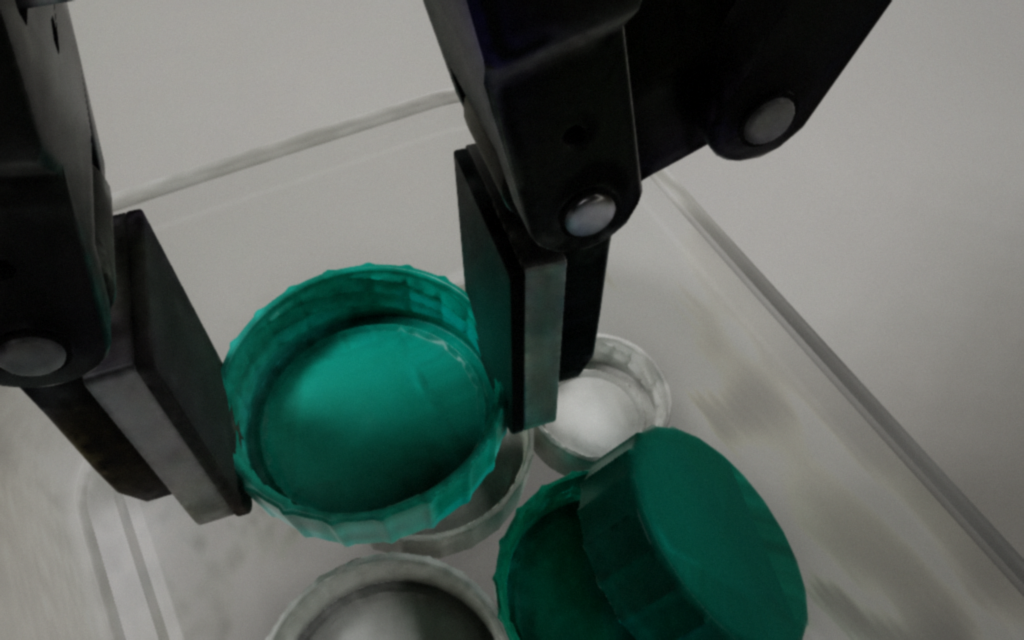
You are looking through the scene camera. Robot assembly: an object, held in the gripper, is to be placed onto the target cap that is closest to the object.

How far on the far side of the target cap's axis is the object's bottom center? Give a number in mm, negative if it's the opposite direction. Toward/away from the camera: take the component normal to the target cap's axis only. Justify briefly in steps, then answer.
Bottom at (375, 419), target cap at (424, 431)
Gap along the axis ≈ 20.6 mm
Pushed straight on, it lands at (385, 475)
Its miss has a component of 37.2 px closer to the camera
Scale that way ≈ 5.22 px/mm
Offset = 37.2 / 5.22 = 7.1 mm
Final answer: -7.1

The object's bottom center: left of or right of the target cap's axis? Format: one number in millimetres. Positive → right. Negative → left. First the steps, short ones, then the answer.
Bottom at (375, 419), target cap at (424, 431)
Gap along the axis ≈ 20.6 mm
Pushed straight on, it lands at (385, 475)
Its miss has a component of 44.4 px left
Scale that way ≈ 5.78 px/mm
Offset = 44.4 / 5.78 = 7.7 mm
Final answer: -7.7
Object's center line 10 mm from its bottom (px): (364, 385)
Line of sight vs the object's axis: 30 degrees
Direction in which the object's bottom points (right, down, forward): [0.00, 0.58, 0.81]
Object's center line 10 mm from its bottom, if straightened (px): (368, 386)
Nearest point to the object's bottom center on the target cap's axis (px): (420, 372)
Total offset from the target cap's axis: 10.5 mm
